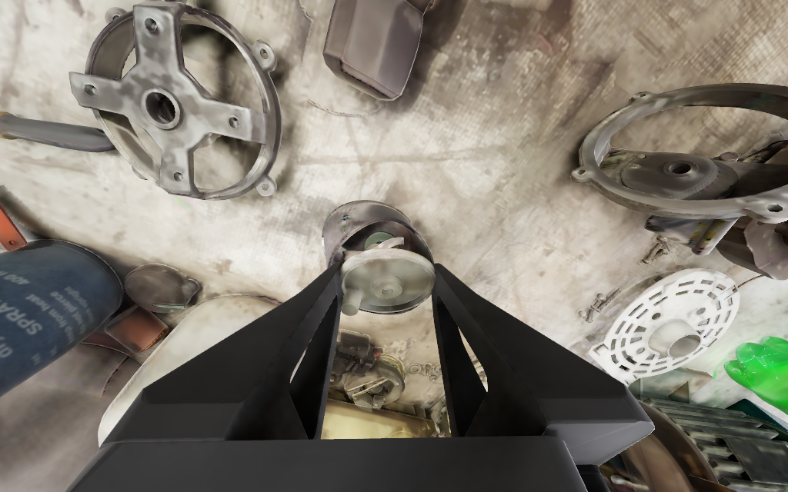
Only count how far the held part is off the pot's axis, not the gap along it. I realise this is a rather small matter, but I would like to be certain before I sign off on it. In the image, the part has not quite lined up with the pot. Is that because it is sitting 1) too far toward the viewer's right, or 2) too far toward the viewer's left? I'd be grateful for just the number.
1

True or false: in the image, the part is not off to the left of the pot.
True

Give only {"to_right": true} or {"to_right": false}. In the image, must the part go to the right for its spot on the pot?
{"to_right": false}

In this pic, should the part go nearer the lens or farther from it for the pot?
Farther

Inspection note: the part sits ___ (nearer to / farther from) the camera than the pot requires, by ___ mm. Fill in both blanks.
Nearer to, 23.8 mm

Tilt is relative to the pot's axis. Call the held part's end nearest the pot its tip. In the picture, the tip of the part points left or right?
right

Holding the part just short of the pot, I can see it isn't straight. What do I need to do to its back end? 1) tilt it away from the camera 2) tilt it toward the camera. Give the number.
2
